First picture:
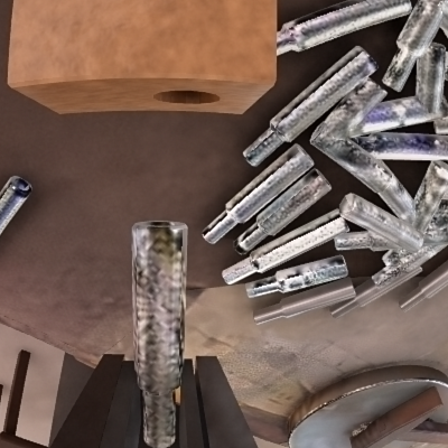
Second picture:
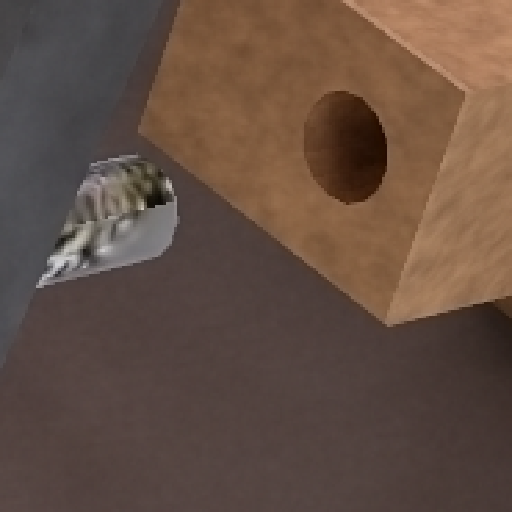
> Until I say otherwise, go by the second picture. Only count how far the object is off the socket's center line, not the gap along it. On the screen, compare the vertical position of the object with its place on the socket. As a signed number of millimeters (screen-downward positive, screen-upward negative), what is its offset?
+1.1 mm
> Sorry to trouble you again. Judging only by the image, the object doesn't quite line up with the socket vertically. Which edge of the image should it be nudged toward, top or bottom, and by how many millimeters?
Top, 1.1 mm
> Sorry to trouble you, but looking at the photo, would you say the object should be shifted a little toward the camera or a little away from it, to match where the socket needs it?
toward
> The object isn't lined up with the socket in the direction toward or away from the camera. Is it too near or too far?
Too far
